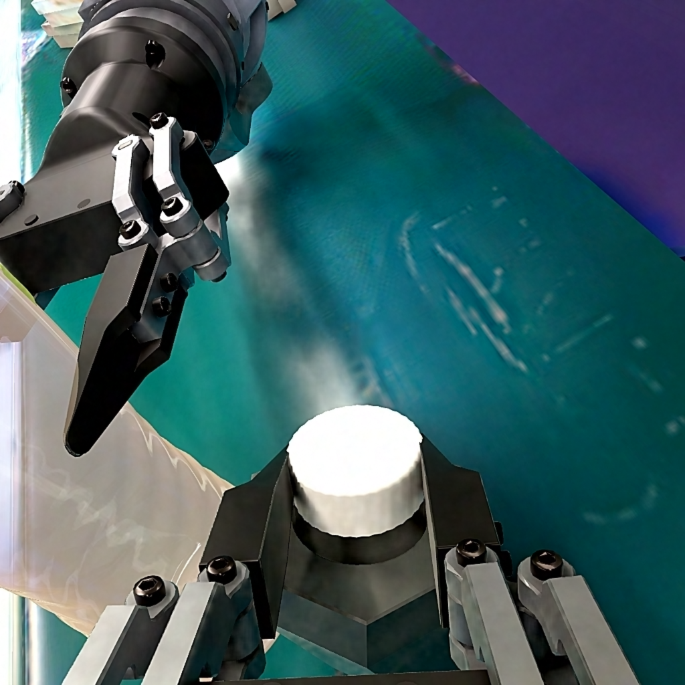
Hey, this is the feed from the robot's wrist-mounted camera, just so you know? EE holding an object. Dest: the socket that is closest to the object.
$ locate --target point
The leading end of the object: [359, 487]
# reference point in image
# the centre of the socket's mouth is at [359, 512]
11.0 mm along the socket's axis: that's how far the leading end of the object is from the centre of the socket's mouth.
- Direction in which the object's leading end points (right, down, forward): [0.11, 0.85, 0.51]
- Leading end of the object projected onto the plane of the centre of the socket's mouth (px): [360, 516]
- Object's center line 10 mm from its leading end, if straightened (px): [359, 458]
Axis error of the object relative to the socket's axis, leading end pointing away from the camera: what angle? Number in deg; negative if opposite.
2
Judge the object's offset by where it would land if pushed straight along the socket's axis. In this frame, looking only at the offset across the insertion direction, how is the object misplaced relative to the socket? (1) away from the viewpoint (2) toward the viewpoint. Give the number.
2
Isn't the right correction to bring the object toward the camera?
No
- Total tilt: 5°
